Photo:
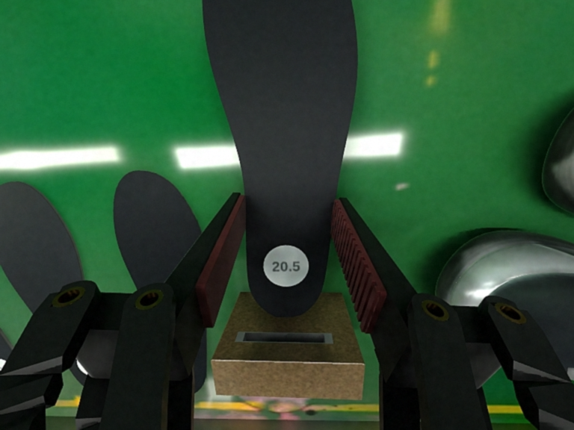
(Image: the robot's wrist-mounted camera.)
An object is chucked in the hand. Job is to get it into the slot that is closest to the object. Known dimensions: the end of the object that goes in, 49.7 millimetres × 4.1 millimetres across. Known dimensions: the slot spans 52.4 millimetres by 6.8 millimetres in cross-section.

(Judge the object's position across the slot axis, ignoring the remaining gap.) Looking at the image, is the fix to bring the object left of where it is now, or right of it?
The fix is to bring it left.
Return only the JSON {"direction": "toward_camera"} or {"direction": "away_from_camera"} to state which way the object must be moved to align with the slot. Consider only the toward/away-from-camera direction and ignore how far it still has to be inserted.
{"direction": "toward_camera"}
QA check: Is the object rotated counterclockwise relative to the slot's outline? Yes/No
Yes
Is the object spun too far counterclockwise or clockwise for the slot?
Counterclockwise
